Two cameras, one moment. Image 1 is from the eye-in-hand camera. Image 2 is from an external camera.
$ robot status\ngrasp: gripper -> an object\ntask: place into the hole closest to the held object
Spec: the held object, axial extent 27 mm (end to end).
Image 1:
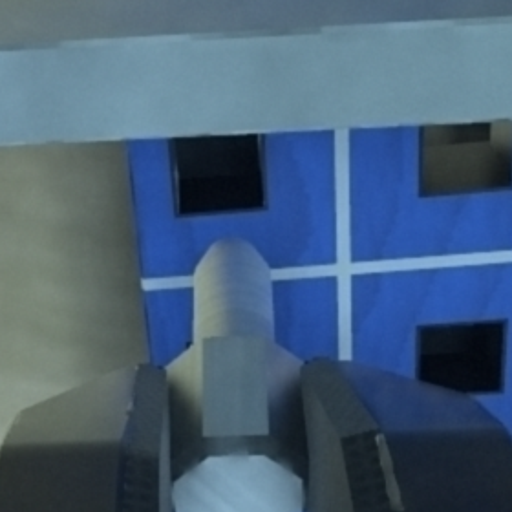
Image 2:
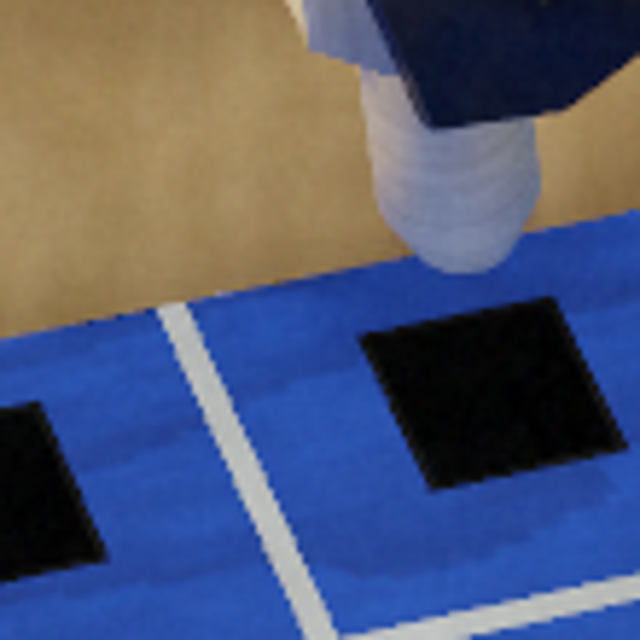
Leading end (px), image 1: [231, 254]
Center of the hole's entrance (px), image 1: [218, 171]
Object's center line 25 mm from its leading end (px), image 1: [237, 477]
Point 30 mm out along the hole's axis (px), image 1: [229, 345]
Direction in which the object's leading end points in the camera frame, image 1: [0.06, -0.72, 0.70]
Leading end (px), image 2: [465, 236]
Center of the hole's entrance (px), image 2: [492, 392]
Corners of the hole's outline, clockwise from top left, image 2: [366, 340], [548, 303], [618, 446], [435, 484]
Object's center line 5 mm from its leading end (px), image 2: [454, 153]
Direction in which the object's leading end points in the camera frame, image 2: [0.07, 0.59, 0.80]
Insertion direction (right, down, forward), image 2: [-0.13, 0.63, 0.77]
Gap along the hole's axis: 11 mm
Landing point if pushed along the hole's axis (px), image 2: [433, 418]
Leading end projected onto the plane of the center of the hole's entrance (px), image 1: [227, 199]
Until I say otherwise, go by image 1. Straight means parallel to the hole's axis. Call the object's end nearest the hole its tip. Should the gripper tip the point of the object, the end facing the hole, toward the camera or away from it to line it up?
Away from it
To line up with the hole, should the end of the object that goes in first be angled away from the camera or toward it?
away
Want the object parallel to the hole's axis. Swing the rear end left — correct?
No
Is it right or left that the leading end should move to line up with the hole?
Left
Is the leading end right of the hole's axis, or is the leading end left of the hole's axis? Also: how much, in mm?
Right, 1 mm
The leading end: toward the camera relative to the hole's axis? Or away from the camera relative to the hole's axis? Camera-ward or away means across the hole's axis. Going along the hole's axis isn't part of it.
Away
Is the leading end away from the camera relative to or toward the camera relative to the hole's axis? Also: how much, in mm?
Away, 3 mm
